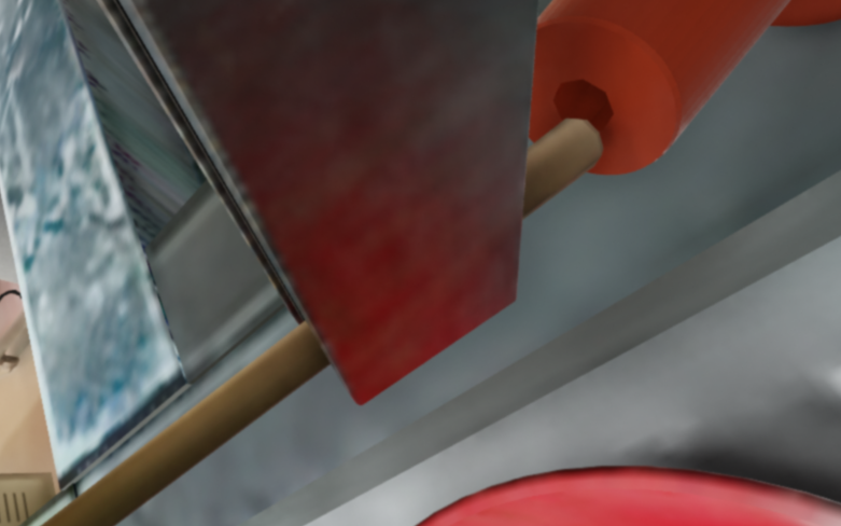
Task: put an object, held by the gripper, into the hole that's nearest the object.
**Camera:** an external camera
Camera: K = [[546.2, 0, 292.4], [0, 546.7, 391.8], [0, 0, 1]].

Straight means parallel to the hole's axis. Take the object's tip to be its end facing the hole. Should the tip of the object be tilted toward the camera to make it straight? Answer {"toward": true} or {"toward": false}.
{"toward": false}
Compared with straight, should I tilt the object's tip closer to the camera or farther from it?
Farther from the camera.
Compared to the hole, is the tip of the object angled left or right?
Right.
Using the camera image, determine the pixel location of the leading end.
[588, 136]
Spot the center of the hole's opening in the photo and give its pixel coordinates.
[582, 106]
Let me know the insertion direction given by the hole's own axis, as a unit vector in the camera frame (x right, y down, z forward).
[0.64, -0.77, 0.03]
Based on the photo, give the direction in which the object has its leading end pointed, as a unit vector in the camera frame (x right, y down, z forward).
[0.79, -0.60, -0.11]
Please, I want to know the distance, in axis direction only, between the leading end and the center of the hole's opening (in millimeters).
2.4
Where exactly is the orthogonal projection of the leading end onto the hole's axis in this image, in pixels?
[569, 121]
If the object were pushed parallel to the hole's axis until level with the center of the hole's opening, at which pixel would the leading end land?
[601, 121]
